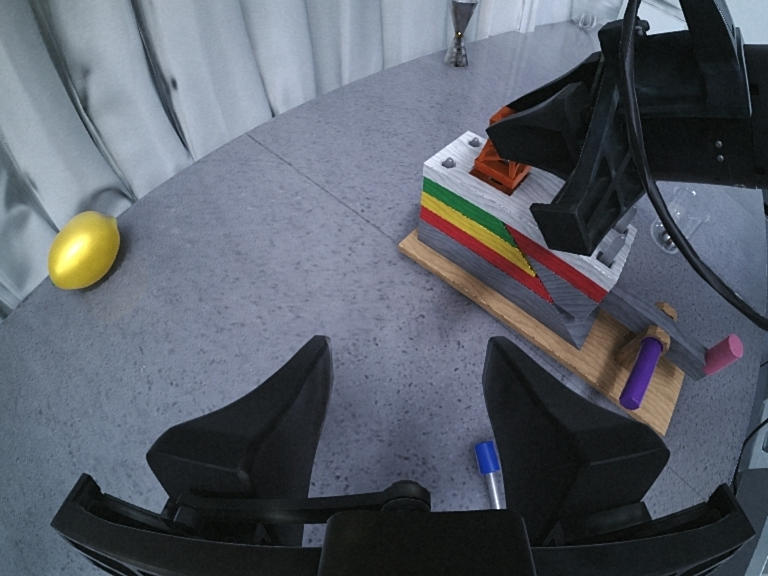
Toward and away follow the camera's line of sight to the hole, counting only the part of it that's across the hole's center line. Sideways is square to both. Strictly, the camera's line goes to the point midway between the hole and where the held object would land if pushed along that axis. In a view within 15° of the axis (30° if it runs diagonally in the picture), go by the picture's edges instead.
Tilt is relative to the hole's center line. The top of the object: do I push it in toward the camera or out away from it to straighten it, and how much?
Out away from the camera, 10.4 degrees
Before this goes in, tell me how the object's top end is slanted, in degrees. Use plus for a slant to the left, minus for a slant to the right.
+7.2°
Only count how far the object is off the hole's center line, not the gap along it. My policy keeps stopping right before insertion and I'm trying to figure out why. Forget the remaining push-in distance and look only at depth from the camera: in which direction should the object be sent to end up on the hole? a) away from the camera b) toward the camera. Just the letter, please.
b
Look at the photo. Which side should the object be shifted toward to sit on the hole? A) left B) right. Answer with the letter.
A
